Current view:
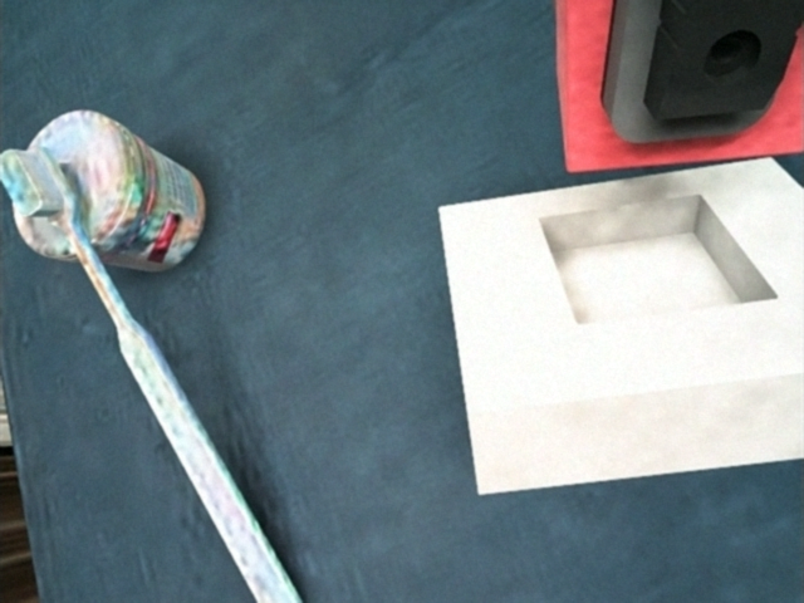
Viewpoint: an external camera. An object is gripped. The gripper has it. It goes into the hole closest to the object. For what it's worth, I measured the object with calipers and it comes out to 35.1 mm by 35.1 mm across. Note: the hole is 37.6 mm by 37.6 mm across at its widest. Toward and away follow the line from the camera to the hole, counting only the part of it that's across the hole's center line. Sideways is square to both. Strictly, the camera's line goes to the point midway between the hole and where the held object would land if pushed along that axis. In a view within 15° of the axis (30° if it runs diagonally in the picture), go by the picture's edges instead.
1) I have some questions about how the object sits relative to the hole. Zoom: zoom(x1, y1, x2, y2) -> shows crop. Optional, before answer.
zoom(304, 0, 804, 500)
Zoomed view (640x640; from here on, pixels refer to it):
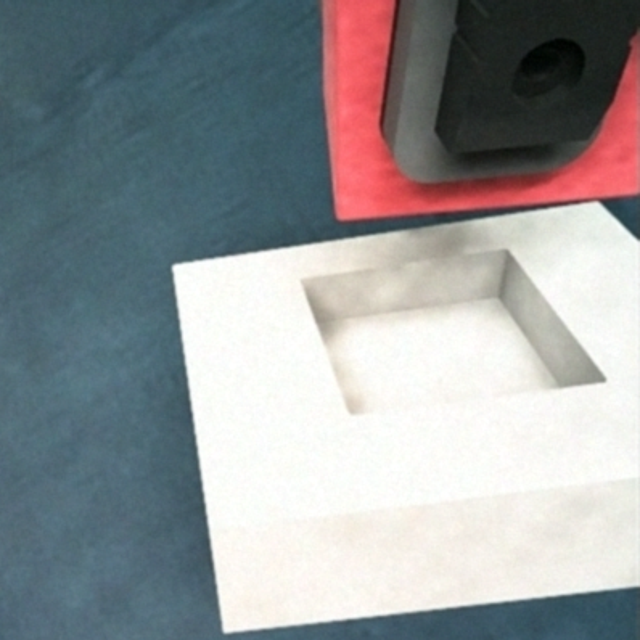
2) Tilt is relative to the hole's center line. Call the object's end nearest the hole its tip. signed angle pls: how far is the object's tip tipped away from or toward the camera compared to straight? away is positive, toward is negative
+4°
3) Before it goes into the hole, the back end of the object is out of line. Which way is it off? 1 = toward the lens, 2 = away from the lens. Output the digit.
1
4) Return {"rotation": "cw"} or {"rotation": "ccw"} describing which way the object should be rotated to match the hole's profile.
{"rotation": "ccw"}
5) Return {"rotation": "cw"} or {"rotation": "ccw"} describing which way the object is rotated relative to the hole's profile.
{"rotation": "cw"}
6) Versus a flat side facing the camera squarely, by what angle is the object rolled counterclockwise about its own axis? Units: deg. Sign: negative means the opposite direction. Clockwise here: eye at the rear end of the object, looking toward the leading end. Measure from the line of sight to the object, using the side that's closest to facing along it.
12
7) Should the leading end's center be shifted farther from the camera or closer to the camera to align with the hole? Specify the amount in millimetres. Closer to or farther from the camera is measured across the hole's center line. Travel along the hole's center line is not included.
farther, 0.3 mm
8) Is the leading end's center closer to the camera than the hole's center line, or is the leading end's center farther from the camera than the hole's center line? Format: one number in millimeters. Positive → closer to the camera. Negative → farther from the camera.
0.3
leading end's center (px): (459, 139)
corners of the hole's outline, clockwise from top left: (299, 278), (507, 248), (609, 381), (349, 416)
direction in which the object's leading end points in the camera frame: [0.19, 0.70, 0.69]
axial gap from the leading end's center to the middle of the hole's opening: 32.4 mm
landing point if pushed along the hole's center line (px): (436, 325)
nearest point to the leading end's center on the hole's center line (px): (458, 139)
